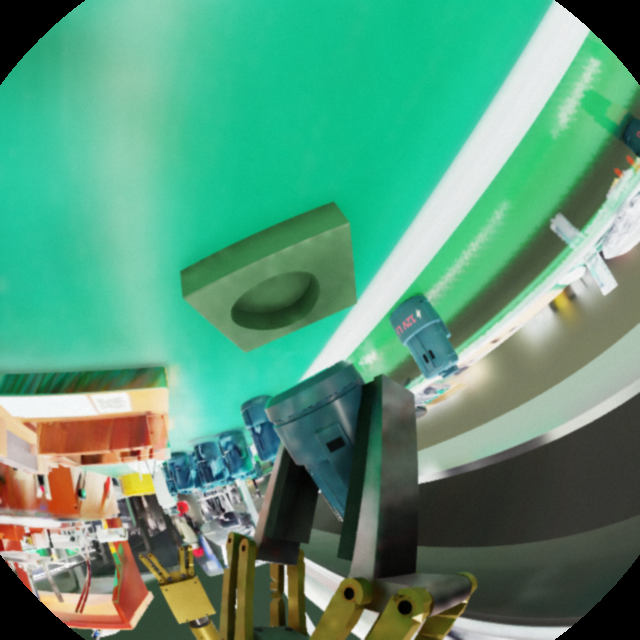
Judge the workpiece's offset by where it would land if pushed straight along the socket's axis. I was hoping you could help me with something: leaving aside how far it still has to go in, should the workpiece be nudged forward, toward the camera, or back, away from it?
forward
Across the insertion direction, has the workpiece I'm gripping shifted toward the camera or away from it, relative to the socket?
It has shifted away from the camera.
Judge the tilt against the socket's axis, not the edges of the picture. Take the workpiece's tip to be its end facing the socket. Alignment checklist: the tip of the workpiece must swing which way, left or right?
right
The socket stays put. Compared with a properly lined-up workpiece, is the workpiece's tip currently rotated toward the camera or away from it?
The tip is rotated 18° toward the camera.
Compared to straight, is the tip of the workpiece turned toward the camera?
Yes
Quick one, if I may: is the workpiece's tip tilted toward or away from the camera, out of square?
Toward
